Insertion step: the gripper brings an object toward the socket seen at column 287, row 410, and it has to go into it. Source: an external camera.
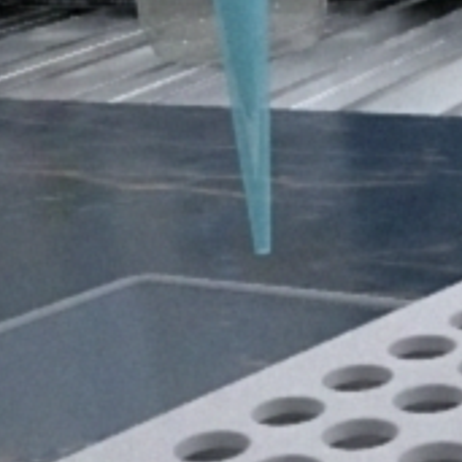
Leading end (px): x=262, y=251
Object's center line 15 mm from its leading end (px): x=250, y=112
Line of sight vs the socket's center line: 67 degrees
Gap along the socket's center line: 15.2 mm
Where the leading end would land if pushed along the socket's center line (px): x=277, y=383
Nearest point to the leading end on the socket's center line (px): x=272, y=273

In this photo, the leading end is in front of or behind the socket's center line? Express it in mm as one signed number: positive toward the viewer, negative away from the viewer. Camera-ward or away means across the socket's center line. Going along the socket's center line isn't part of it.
-7.6

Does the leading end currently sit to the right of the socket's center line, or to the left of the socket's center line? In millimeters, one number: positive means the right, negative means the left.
-0.7

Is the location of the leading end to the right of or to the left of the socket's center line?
Left

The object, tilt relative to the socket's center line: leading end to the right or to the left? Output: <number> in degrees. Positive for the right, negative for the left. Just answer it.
-1

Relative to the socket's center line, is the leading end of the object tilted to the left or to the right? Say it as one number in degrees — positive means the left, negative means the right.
+1
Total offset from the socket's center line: 7.7 mm
